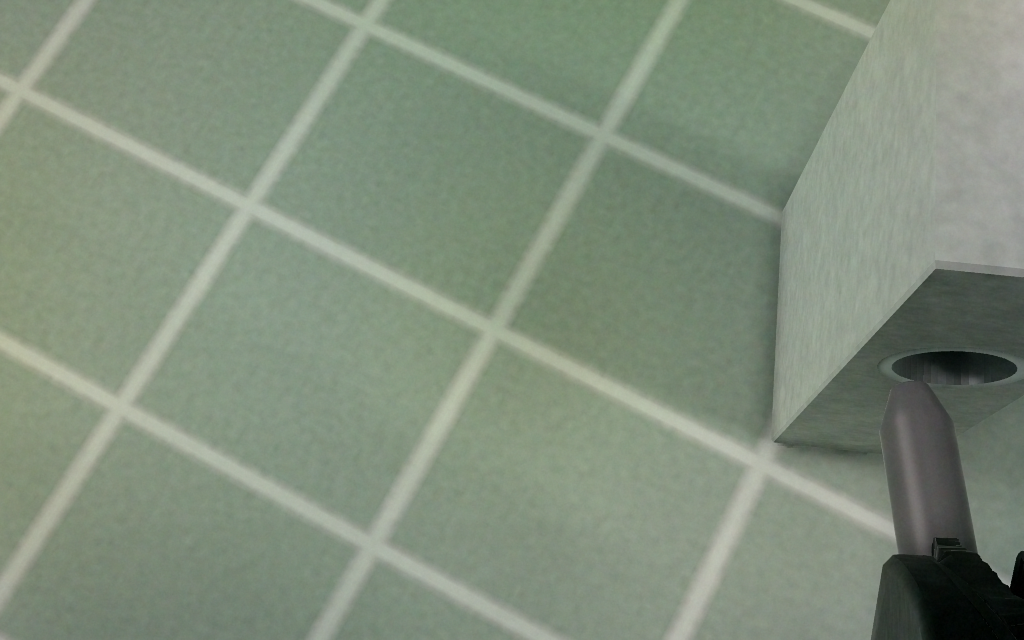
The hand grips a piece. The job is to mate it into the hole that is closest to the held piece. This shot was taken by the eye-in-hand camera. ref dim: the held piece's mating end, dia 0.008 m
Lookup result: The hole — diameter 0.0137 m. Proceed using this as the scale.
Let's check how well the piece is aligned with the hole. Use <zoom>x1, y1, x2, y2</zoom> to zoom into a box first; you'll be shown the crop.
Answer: <zoom>654, 240, 1024, 610</zoom>
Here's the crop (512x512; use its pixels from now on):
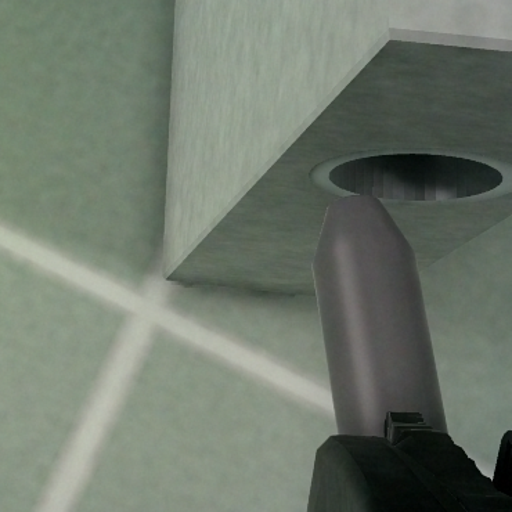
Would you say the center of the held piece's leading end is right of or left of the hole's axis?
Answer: left
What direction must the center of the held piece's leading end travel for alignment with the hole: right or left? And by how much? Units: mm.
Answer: right, 5 mm
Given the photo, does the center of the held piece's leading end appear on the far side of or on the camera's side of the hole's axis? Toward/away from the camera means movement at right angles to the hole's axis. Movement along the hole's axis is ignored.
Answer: camera's side
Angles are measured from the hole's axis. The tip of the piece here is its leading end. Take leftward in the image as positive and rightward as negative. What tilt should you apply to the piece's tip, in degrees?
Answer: -9°
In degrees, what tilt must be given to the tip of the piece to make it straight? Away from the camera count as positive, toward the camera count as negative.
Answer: -5°
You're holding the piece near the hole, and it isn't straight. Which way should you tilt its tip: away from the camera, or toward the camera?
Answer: toward
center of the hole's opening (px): [414, 178]
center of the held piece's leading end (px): [353, 202]
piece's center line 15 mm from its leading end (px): [383, 380]
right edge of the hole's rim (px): [502, 179]
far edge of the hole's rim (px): [412, 200]
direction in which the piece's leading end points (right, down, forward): [-0.01, -0.90, 0.43]
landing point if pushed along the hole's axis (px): [353, 159]
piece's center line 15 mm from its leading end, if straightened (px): [351, 384]
